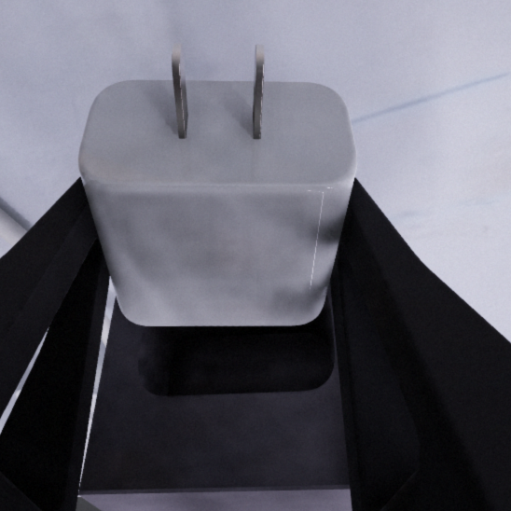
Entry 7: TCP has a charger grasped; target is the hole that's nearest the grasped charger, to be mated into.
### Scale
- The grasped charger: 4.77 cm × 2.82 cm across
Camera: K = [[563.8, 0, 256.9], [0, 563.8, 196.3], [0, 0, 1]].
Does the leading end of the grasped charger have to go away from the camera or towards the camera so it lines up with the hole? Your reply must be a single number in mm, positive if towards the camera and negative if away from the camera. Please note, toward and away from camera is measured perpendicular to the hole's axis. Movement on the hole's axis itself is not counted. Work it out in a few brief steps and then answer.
Leading end at [223, 278], hole at [235, 334]
Gap along the axis ≈ 20.2 mm
Pushed straight in, it lands at [234, 317]
Its miss has a component of 16.5 px away from the camera
Scale that way ≈ 3.39 px/mm
Offset = 16.5 / 3.39 = 4.9 mm
Final answer: 4.9
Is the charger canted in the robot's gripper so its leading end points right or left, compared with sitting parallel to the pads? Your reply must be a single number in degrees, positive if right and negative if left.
0
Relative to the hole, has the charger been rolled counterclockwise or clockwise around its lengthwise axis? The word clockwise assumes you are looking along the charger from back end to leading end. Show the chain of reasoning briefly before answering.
Across its leading end, its midline runs from [125, 278] to [319, 278]
Matched to the hole, that would run from [125, 275] to [319, 280]
So it's rolled about 2° counterclockwise
Final answer: Counterclockwise
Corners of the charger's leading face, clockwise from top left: [132, 232], [314, 233], [325, 328], [117, 329]
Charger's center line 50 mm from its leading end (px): [219, 120]
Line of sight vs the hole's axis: 27°
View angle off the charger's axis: 33°
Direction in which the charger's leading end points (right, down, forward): [-0.03, 0.65, 0.75]
